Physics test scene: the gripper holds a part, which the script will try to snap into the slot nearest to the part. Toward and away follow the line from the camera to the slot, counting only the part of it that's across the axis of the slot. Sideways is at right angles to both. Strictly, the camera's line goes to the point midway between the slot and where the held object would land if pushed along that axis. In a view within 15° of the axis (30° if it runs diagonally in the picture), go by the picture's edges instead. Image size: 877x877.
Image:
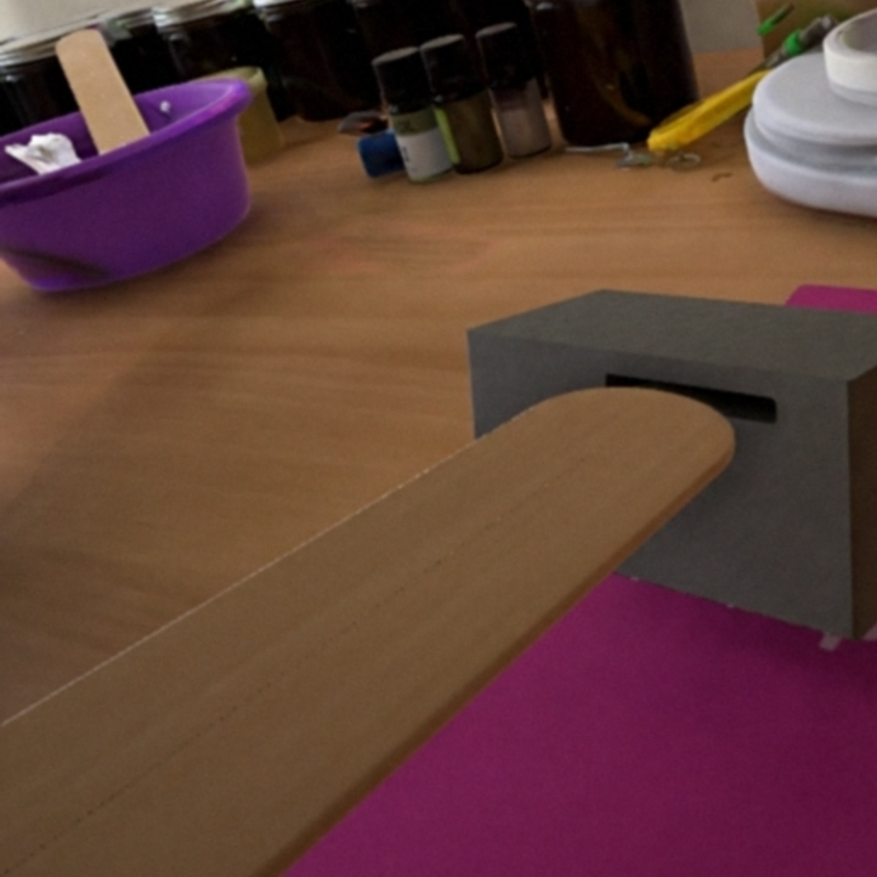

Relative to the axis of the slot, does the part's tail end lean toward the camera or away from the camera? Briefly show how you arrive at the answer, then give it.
If it were straight, the part would be seen about 38° from end-on
It's seen about 36° from end-on
Its tail end leans 38 - 36 = 2° toward the camera, so its leading end points away from the camera
=> Toward

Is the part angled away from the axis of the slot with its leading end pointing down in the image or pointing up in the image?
Up

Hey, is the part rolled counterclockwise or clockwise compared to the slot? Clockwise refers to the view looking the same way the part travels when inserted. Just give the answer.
Clockwise

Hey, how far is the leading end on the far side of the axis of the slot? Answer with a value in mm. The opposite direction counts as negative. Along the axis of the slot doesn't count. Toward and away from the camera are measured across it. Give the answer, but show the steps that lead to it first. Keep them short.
Leading end at [676, 399], slot at [686, 397]
Gap along the axis ≈ 8.6 mm
Pushed straight in, it lands at [711, 382]
Its miss has a component of 29.7 px toward the camera
Scale that way ≈ 5.95 px/mm
Offset = 29.7 / 5.95 = 5.0 mm
=> -5.0
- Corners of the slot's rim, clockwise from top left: [604, 372], [776, 397], [777, 424], [606, 396]
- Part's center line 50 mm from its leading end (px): [400, 594]
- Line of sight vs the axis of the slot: 37 deg
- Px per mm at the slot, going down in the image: 7.4
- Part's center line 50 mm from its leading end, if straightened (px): [363, 549]
